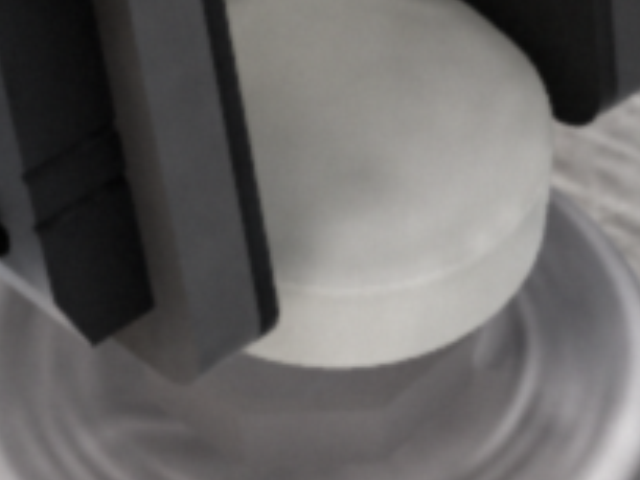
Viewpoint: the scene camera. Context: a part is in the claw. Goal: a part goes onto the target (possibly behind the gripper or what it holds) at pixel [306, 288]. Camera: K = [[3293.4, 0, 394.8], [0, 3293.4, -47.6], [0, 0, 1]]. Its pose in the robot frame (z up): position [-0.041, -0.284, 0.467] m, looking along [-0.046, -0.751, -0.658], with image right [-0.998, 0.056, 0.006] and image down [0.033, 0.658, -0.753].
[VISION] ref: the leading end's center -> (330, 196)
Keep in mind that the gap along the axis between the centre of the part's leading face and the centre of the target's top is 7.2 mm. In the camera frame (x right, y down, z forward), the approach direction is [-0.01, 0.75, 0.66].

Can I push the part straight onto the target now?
No. Swing the part's top 3° to the left and 4° away from the viewer, pivoting on its leading end. Shift the part 1.8 mm to the left and 2.0 mm toward the viewer. Then slide it straight on.
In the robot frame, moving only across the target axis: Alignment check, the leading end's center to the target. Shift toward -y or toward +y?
+y
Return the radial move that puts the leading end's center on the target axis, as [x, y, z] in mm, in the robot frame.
[1.9, 2.0, 0.0]
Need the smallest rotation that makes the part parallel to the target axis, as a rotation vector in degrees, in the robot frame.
[4, 3, 0]
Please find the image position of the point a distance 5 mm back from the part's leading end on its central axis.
(333, 149)
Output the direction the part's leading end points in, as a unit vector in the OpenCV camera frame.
[-0.05, 0.71, 0.70]
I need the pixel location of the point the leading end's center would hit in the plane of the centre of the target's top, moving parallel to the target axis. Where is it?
(331, 267)
